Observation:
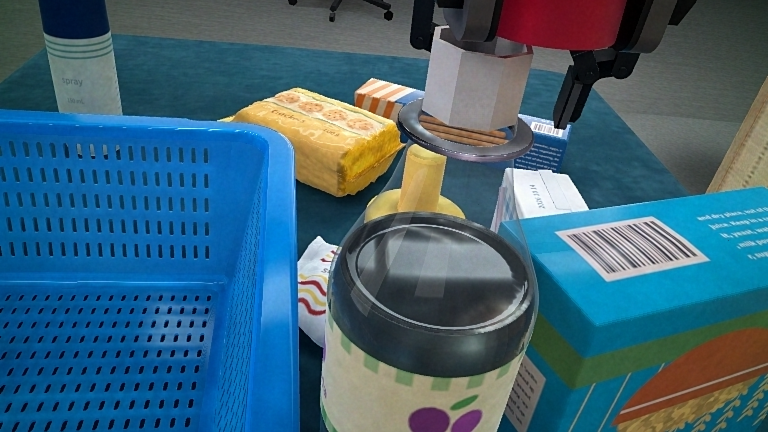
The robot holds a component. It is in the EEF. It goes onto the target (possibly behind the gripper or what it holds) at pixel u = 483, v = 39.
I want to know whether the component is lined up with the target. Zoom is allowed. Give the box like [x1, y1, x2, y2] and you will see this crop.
[380, 0, 710, 330]
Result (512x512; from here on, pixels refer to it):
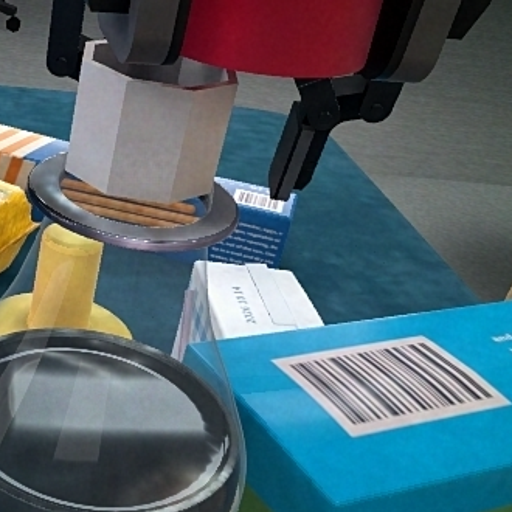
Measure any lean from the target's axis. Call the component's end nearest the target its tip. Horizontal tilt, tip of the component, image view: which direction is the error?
Right
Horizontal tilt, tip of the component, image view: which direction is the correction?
Left
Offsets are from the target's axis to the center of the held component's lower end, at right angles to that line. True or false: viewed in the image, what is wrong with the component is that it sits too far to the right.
True
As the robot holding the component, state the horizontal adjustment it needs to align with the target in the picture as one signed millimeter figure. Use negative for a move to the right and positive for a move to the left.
+12.9 mm
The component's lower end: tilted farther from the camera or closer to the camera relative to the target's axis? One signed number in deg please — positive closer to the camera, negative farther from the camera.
+1
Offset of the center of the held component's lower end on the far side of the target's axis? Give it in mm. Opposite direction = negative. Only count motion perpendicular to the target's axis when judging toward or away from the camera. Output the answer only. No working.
-2.4
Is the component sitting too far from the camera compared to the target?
No
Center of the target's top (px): [160, 61]
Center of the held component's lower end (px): [256, 45]
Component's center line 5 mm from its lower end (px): [264, 9]
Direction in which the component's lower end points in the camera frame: [-0.07, 0.84, 0.53]
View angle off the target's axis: 74 deg
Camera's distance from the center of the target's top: 14.5 cm
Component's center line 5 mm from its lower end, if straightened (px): [266, 9]
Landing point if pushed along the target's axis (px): [247, 82]
